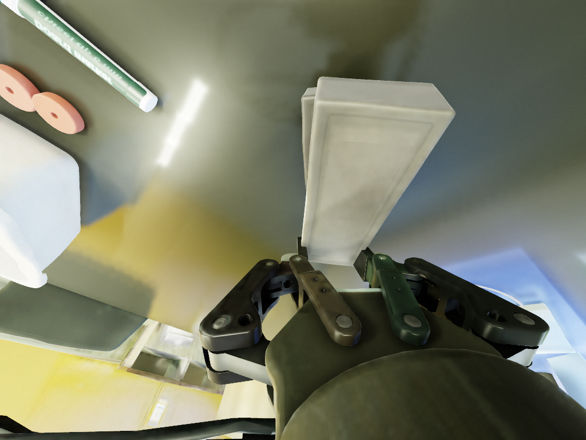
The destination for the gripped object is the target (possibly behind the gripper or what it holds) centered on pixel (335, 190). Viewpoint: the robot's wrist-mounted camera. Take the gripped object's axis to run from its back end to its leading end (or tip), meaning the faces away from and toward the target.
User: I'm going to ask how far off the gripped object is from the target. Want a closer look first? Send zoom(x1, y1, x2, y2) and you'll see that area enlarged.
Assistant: zoom(160, 0, 510, 350)
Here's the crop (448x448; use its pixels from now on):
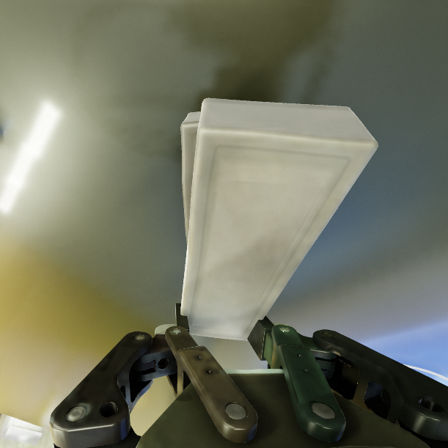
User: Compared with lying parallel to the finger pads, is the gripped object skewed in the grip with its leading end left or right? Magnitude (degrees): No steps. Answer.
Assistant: 7 degrees right
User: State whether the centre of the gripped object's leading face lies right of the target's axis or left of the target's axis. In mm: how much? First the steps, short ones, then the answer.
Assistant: Leading end at [232, 243], target at [224, 243]
Gap along the axis ≈ 16.3 mm
Pushed straight on, it lands at [231, 226]
Its miss has a component of 7.0 px right
Scale that way ≈ 1.71 px/mm
Offset = 7.0 / 1.71 = 4.1 mm
So: 4.1 mm right
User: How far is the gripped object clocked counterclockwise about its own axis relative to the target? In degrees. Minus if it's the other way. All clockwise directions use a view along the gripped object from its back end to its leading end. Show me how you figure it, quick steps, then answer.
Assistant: Across its leading end, its midline runs from [187, 239] to [277, 247]
Matched to the target, that would run from [187, 243] to [279, 242]
So it's rolled about 8° clockwise
So: -8
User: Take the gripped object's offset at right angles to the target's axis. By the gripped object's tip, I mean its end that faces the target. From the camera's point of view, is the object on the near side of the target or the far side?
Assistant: The near side.
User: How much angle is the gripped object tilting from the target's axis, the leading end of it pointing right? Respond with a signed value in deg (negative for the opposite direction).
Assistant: -1
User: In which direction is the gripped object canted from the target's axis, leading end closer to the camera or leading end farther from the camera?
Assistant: closer
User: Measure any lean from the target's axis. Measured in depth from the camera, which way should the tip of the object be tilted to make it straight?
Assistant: Away from the camera
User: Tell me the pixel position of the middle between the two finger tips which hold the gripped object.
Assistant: [213, 315]
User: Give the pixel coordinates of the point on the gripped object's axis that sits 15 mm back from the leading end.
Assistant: [233, 264]
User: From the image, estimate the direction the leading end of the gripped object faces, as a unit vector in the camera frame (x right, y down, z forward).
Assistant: [0.11, -0.79, 0.60]
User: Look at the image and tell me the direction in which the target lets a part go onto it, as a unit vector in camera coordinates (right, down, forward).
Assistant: [0.16, -0.70, 0.70]
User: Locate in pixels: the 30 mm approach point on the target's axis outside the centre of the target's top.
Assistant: [225, 276]
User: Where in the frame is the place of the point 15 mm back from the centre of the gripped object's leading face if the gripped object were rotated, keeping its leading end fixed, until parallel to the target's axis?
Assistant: [232, 261]
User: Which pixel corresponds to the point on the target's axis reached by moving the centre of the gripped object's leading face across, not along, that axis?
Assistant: [225, 260]
